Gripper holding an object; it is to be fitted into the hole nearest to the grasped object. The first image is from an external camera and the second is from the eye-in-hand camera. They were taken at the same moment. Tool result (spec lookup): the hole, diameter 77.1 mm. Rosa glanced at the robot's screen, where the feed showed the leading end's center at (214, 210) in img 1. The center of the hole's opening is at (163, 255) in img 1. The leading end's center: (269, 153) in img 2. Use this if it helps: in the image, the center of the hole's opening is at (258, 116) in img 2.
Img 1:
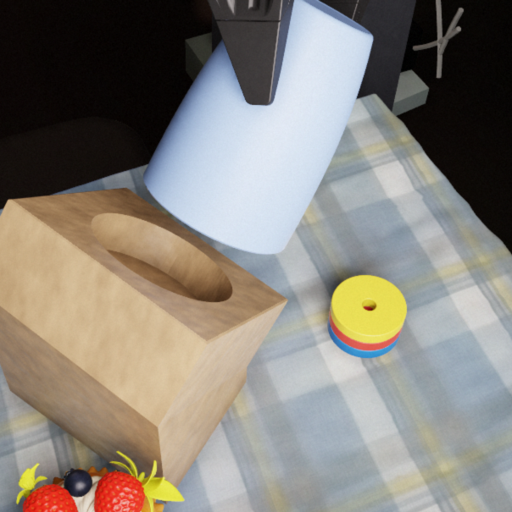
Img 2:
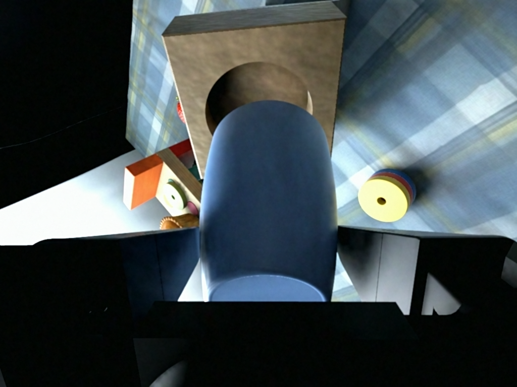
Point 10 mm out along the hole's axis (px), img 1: (172, 238)
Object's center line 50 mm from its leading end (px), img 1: (263, 119)
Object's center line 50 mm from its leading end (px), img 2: (268, 207)
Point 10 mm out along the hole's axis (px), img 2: (259, 123)
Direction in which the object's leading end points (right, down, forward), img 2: [0.03, -0.69, 0.73]
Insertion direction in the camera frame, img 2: [-0.02, -0.68, 0.73]
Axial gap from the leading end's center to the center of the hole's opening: 32 mm
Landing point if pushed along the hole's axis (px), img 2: (266, 128)
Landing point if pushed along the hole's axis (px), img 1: (183, 265)
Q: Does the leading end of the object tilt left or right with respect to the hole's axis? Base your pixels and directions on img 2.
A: Right
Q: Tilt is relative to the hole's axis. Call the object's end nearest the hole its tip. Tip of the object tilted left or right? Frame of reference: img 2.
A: Right
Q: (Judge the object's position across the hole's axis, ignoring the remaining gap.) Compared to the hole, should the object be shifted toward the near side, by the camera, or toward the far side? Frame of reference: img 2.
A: Toward the near side, 10 mm.
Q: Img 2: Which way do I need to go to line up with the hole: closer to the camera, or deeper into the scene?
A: Closer to the camera.
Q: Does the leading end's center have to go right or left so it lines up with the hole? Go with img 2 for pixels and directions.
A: Left
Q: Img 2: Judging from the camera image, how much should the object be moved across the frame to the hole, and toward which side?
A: 5 mm toward the left
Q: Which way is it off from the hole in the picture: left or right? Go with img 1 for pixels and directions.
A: Right
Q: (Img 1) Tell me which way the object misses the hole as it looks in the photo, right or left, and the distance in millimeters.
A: Right, 11 millimeters
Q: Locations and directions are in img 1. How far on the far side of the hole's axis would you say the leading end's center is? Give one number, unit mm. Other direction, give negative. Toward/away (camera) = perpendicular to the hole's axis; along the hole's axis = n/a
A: +2
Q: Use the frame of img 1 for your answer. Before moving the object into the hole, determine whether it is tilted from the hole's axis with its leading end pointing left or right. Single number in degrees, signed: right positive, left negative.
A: +1
